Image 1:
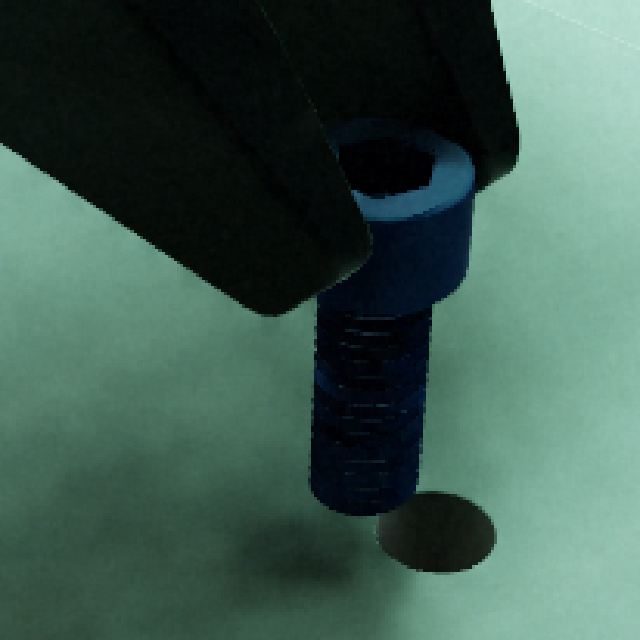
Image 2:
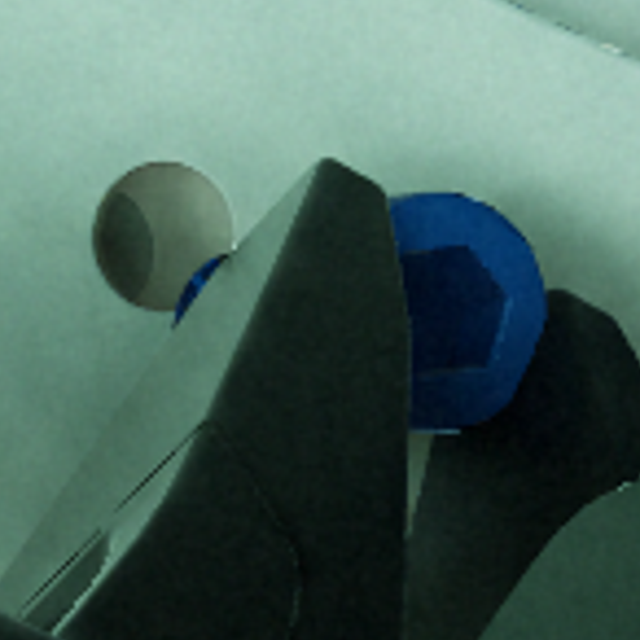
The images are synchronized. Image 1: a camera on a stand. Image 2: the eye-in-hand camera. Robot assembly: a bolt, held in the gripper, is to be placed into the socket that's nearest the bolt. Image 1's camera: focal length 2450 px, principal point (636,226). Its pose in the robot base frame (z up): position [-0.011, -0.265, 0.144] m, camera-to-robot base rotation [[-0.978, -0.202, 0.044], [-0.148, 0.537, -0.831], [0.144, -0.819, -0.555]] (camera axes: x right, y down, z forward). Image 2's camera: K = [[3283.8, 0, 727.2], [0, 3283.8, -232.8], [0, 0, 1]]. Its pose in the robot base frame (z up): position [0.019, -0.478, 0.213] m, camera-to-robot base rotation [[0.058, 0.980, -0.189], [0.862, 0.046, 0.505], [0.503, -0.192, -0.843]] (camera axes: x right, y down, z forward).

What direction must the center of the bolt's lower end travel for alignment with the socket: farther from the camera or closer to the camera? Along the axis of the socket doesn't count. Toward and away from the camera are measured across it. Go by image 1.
Farther
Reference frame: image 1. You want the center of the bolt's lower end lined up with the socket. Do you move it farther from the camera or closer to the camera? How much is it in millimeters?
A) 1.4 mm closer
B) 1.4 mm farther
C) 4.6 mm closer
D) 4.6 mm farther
B
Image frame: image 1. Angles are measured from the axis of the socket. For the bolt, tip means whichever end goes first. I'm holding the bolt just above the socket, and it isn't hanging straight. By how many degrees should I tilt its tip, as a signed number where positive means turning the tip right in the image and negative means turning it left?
-2°
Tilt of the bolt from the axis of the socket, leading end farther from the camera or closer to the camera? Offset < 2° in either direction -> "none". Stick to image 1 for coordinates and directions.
none
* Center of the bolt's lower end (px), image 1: (363,483)
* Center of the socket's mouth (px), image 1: (436,530)
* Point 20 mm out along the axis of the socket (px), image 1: (463,320)
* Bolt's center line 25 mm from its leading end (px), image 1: (380,207)
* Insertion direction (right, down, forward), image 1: [-0.14, 0.82, 0.56]
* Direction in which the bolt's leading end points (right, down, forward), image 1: [-0.11, 0.81, 0.57]
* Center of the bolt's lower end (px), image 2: (233,321)
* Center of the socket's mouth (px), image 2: (165,236)
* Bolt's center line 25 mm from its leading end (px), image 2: (417,312)
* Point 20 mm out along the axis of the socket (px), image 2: (292,210)
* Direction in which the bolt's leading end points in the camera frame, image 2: [-0.52, 0.16, 0.84]
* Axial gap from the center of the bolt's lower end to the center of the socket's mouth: 5.1 mm
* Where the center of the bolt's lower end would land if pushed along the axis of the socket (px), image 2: (202,325)
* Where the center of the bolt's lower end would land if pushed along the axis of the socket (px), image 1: (358,534)
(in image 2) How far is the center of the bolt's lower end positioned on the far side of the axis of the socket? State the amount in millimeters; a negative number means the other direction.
+1.6
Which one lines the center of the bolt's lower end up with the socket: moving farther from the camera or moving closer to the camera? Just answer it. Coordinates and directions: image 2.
Closer
